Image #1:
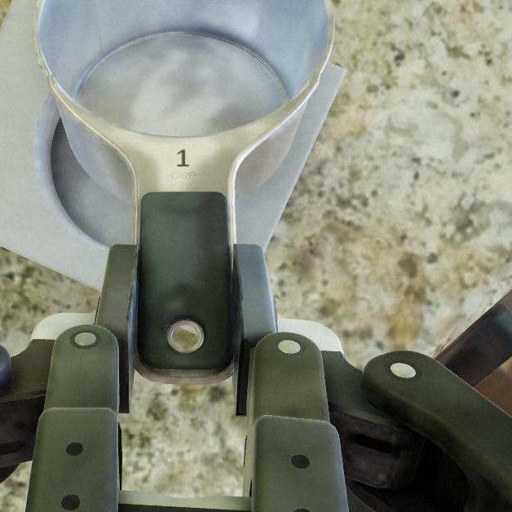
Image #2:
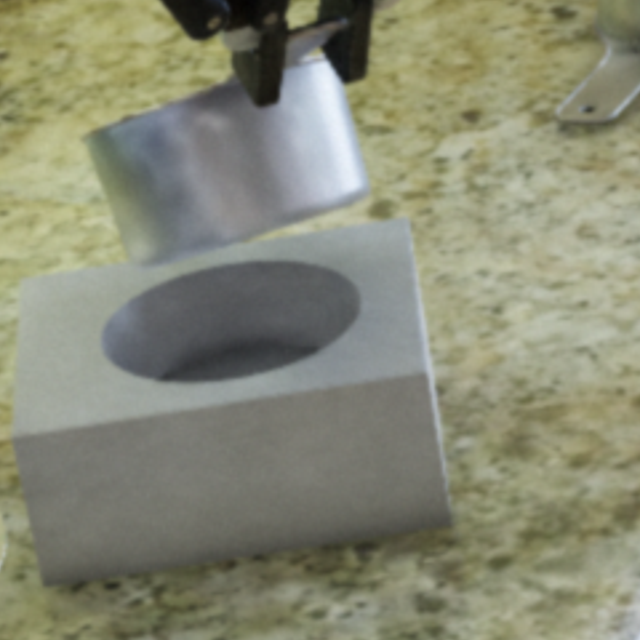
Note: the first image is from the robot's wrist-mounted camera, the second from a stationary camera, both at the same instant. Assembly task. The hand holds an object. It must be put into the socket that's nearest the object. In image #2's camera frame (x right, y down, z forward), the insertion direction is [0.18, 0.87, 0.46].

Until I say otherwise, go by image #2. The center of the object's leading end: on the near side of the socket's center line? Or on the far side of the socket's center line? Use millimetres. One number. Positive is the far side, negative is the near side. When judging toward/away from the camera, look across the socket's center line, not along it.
13.2

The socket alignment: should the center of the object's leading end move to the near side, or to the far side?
Near side

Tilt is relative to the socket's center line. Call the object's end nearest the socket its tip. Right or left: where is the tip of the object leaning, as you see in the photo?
right

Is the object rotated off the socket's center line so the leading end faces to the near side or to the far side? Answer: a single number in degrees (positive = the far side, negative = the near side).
-26

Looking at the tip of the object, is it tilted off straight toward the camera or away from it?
Toward
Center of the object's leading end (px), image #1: (179, 116)
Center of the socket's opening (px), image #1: (140, 148)
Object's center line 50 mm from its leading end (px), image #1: (182, 6)
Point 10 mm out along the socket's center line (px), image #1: (137, 144)
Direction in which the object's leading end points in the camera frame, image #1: [0.05, 0.43, 0.90]
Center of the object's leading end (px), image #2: (253, 234)
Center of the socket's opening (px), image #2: (230, 320)
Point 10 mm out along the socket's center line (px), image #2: (225, 292)
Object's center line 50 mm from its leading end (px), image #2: (205, 85)
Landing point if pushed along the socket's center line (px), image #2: (264, 295)
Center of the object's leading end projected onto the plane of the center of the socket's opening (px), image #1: (180, 126)

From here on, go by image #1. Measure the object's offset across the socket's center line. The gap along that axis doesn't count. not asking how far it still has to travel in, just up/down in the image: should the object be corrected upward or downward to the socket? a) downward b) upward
a
